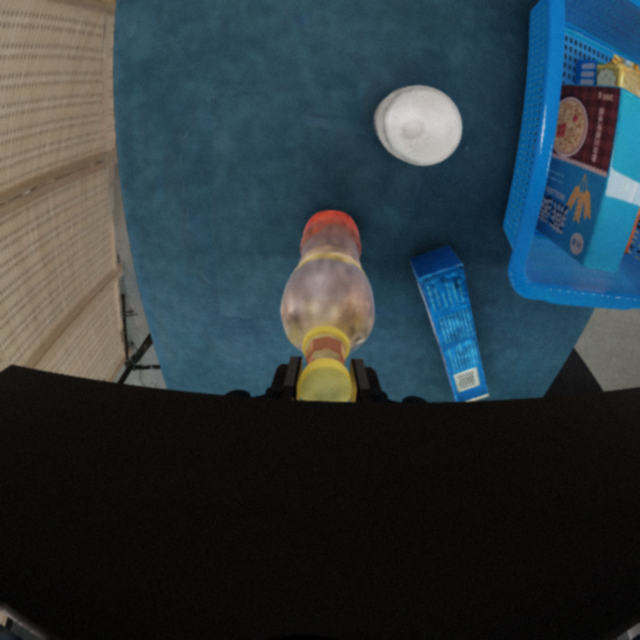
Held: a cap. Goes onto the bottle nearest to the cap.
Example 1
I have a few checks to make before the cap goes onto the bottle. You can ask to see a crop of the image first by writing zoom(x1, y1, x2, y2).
zoom(270, 330, 370, 430)
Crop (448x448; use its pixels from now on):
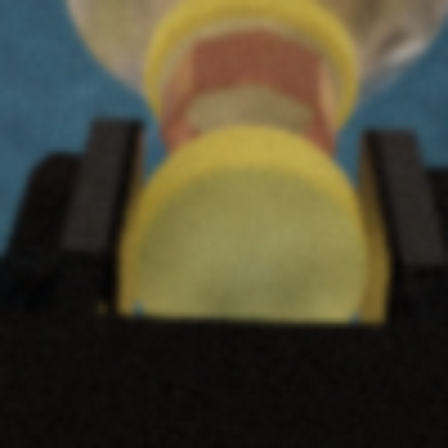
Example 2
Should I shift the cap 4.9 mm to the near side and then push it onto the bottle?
Not yet. Tilt the cap's tail end 2° left and 20° to the far side, pivoting on its leading end. Then make that move, and guide it straight on.
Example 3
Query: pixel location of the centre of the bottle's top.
(247, 142)
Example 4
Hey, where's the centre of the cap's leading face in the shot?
(248, 225)
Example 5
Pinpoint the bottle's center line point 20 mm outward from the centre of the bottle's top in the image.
(242, 250)
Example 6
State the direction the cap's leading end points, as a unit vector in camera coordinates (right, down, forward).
[0.00, -0.26, 0.96]
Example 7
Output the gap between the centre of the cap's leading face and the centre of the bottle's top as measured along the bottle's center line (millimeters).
10.8
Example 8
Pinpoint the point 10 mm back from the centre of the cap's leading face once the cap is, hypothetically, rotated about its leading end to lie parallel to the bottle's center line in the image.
(245, 281)
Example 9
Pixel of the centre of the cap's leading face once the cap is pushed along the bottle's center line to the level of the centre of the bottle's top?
(250, 169)
